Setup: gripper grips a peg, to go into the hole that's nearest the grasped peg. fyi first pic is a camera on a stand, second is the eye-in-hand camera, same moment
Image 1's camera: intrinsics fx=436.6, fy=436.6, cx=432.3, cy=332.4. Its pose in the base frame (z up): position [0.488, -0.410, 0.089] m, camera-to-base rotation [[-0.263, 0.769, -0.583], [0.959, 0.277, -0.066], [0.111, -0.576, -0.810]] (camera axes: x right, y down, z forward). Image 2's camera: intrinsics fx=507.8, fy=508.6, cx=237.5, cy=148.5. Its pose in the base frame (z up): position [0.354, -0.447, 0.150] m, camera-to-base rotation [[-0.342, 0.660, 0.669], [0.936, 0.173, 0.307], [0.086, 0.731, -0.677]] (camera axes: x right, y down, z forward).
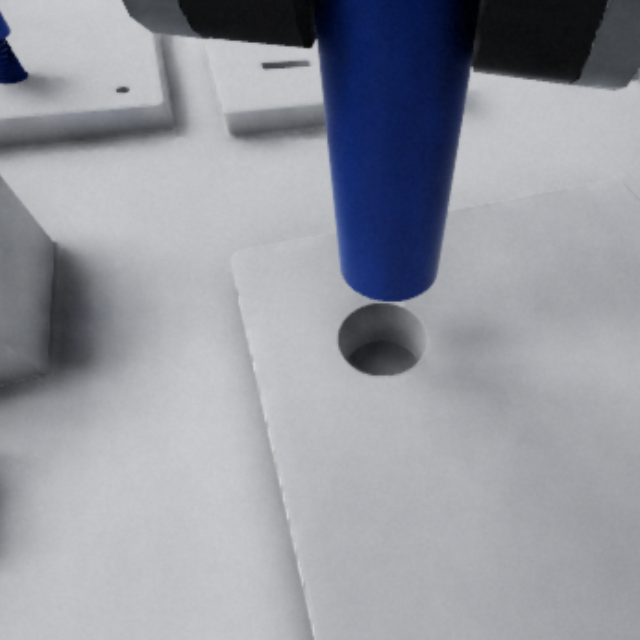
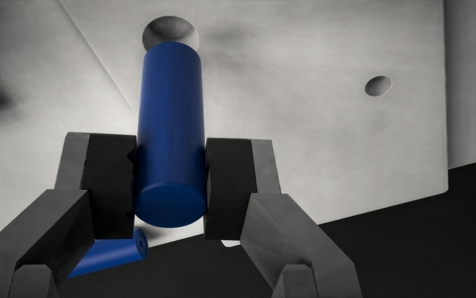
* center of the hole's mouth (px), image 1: x=383, y=337
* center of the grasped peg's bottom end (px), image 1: x=389, y=266
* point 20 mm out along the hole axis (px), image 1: x=385, y=263
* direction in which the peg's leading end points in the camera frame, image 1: [-0.10, 0.58, 0.81]
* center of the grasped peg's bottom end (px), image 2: x=172, y=64
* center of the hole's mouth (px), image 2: x=170, y=40
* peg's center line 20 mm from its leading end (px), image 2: x=171, y=114
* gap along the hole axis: 0.0161 m
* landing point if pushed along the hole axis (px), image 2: x=172, y=31
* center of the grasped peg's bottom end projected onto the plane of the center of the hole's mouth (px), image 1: x=387, y=323
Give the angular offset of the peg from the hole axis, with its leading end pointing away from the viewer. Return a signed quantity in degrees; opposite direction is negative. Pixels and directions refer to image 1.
0
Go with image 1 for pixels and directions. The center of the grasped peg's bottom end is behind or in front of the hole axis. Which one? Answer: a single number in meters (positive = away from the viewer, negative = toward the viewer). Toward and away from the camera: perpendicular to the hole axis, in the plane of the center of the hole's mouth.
0.0033
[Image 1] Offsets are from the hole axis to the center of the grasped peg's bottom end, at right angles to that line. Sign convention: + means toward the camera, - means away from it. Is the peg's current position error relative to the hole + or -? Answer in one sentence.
The error is -.
